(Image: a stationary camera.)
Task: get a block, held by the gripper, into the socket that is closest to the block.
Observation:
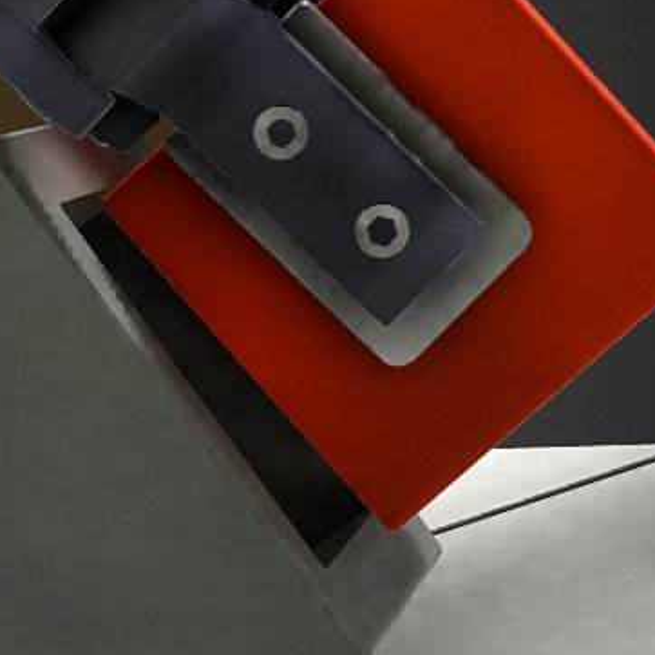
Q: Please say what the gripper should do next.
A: Tilt the block's back end 5° toward the bottom of the picture and 4° toward the viewer, pivoting on its leading end. Shift the block 2 mm toward the top of the picture. Then push it straight in.
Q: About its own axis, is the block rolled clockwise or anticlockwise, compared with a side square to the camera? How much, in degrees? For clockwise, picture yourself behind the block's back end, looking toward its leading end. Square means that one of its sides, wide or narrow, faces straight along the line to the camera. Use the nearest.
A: 2° clockwise
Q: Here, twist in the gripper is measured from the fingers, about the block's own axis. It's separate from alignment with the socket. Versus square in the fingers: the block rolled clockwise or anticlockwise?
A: Clockwise
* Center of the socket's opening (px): [231, 358]
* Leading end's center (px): [271, 352]
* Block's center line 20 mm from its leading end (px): [398, 240]
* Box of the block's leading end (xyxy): [96, 192, 427, 536]
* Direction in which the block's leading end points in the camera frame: [-0.73, 0.66, 0.17]
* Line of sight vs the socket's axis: 78°
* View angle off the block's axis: 82°
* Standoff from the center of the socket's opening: 4 mm
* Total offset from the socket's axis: 2 mm
